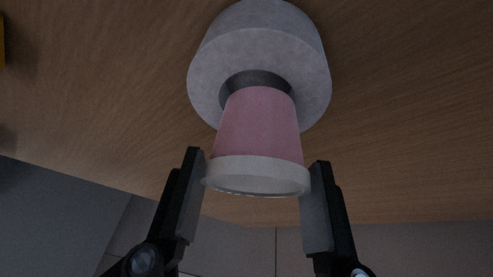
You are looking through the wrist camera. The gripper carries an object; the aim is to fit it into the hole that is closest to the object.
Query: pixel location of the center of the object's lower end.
(259, 110)

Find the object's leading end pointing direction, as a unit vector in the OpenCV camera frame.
[0.09, -0.90, 0.44]

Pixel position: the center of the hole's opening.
(256, 103)

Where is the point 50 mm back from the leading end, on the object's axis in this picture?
(254, 188)

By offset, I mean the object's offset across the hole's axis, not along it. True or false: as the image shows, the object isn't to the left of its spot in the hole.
True

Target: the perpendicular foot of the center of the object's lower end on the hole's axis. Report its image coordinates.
(255, 108)

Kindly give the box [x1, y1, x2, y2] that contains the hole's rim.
[218, 69, 295, 127]

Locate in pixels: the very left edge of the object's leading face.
(225, 107)

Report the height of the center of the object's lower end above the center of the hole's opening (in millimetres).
4.8 mm

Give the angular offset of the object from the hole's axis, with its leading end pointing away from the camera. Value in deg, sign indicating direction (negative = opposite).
-9.2

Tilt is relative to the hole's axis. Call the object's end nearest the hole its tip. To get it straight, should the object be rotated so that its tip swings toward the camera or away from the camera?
Away from the camera

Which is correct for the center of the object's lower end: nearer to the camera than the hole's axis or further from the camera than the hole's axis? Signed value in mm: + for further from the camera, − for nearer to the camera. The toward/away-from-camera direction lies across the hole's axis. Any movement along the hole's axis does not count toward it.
0.9
